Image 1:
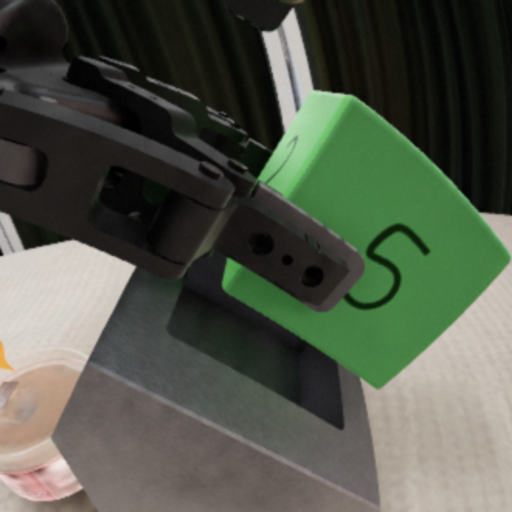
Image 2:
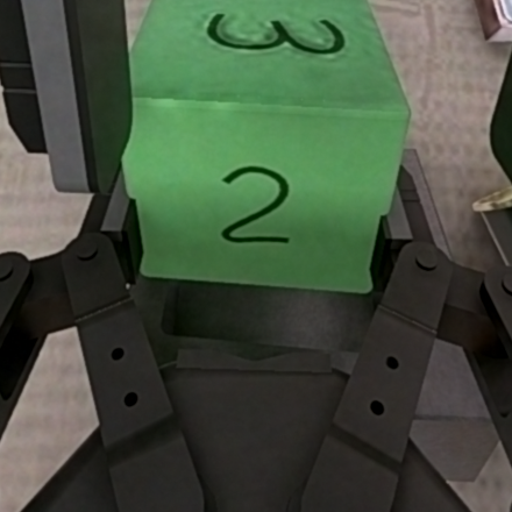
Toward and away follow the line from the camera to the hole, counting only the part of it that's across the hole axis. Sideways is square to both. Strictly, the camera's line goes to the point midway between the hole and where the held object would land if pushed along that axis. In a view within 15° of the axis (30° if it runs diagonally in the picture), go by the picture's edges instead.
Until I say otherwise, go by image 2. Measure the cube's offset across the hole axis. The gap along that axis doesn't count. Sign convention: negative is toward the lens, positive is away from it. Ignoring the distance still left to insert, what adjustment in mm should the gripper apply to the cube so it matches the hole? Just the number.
-6.5

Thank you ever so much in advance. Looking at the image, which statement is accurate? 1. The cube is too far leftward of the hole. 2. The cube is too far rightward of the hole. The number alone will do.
1

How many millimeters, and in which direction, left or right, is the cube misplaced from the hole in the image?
8.5 mm, left

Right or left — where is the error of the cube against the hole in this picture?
Left
